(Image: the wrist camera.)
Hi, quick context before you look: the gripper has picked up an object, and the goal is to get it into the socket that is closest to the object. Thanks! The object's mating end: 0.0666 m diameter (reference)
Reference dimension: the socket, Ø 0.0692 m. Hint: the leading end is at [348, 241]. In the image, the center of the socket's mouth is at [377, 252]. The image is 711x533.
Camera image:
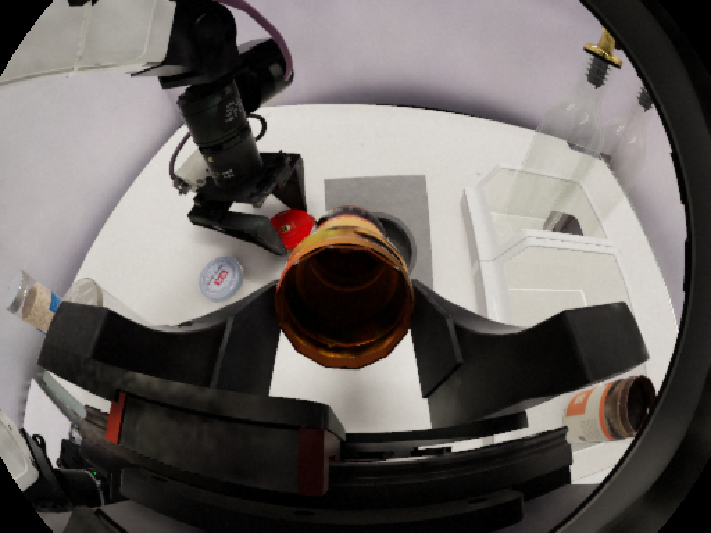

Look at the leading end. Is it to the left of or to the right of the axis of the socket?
left
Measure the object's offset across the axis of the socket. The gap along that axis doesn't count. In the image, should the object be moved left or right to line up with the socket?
Right
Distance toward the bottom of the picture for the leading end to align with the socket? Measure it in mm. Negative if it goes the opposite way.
+10.0
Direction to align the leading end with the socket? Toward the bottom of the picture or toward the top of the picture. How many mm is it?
10.0 mm down
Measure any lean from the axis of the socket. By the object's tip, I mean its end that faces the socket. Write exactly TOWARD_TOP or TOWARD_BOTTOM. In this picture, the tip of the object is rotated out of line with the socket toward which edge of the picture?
TOWARD_TOP
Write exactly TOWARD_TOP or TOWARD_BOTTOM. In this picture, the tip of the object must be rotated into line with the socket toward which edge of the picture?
TOWARD_BOTTOM
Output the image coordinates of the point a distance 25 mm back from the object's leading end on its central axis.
[348, 248]
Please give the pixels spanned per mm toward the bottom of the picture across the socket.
1.0
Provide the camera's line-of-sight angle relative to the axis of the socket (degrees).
5
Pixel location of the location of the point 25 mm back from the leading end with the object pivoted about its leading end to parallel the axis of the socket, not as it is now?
[348, 240]
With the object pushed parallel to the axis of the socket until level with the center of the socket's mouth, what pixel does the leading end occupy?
[349, 242]
